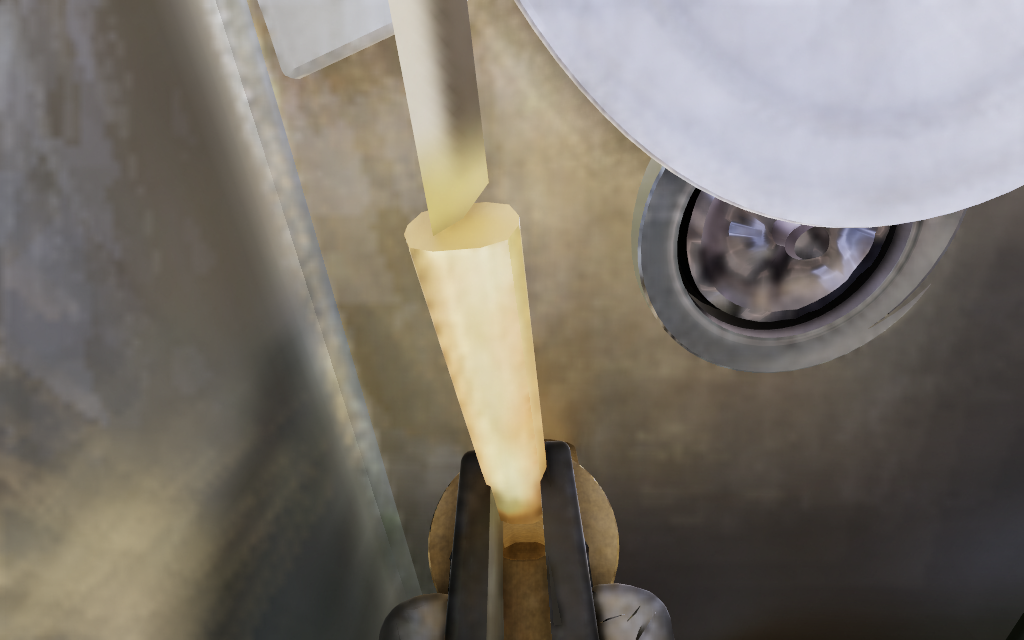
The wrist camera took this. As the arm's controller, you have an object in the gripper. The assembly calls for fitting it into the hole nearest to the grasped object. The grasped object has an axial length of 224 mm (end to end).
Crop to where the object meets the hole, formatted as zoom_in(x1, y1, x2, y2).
zoom_in(440, 360, 660, 580)
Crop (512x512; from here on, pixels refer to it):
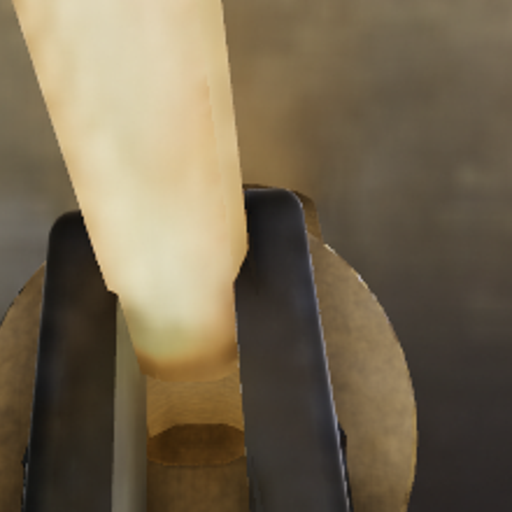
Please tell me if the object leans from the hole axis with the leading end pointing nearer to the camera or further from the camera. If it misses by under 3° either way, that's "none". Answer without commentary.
none
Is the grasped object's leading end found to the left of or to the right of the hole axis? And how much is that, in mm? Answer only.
Right, 0.9 mm
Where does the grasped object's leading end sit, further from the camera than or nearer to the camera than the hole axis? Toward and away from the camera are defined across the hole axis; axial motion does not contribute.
Further
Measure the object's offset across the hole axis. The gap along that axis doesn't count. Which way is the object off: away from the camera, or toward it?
away
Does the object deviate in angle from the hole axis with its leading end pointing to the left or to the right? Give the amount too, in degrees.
Right, 1°
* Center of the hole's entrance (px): [190, 396]
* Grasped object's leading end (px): [190, 328]
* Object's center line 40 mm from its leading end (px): [148, 76]
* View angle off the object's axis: 24°
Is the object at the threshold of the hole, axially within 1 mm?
No
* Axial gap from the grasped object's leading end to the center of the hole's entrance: 7.8 mm
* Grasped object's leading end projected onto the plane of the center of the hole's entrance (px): [194, 360]
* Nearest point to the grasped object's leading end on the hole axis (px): [186, 366]
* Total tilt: 1°
